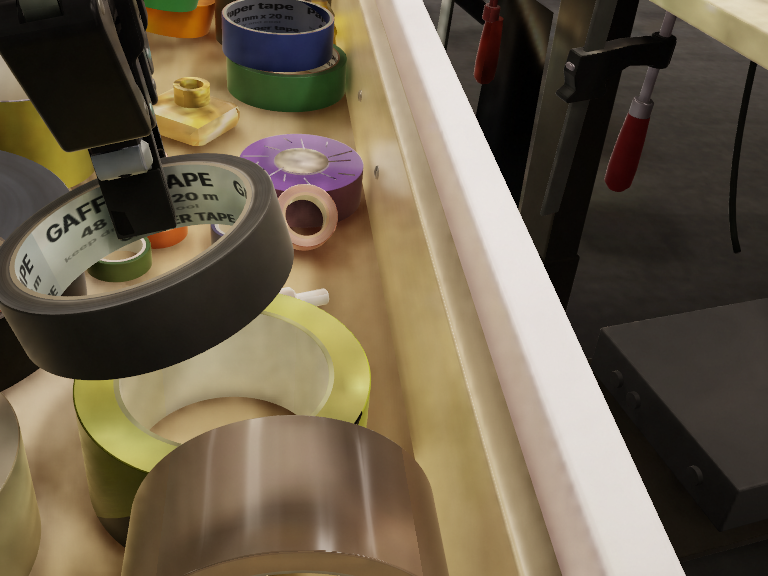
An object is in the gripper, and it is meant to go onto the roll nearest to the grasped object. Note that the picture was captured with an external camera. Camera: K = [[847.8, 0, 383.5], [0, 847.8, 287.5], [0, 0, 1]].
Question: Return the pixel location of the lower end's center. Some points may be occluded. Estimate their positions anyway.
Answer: (160, 286)
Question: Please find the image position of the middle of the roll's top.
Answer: (226, 371)
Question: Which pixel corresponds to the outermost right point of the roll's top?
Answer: (369, 359)
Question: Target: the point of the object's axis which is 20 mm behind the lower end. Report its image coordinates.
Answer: (137, 236)
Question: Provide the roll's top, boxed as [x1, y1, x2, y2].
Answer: [72, 287, 370, 483]
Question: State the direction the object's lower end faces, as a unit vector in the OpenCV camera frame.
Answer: [0.21, 0.80, 0.57]
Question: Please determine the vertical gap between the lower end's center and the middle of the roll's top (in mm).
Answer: 44 mm
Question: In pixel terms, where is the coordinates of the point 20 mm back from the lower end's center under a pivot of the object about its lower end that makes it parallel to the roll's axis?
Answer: (155, 235)
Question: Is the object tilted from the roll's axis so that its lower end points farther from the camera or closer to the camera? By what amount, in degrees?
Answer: closer, 4 degrees
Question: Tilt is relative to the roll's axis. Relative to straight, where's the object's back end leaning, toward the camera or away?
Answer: It's leaning away from the camera.
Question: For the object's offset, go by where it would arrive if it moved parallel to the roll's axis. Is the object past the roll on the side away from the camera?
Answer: No
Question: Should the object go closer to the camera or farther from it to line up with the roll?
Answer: Farther
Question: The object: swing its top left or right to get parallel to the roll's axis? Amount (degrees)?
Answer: right, 16 degrees
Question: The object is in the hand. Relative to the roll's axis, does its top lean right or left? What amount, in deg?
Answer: left, 16 degrees
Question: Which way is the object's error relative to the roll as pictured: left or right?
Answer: Left
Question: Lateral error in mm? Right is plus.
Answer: -21 mm
